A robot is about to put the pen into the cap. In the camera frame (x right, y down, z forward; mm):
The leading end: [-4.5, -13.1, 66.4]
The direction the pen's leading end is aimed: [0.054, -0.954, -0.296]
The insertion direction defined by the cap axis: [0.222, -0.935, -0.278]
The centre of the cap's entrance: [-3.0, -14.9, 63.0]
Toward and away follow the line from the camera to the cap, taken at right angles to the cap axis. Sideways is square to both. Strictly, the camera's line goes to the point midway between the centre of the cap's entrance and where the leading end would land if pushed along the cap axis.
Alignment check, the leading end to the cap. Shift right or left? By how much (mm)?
0.7 mm right
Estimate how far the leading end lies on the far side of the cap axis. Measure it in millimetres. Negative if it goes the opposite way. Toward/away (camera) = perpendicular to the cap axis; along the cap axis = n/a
2.7
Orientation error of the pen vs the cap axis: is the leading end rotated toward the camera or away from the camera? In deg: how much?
0°
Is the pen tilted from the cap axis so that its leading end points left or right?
Left
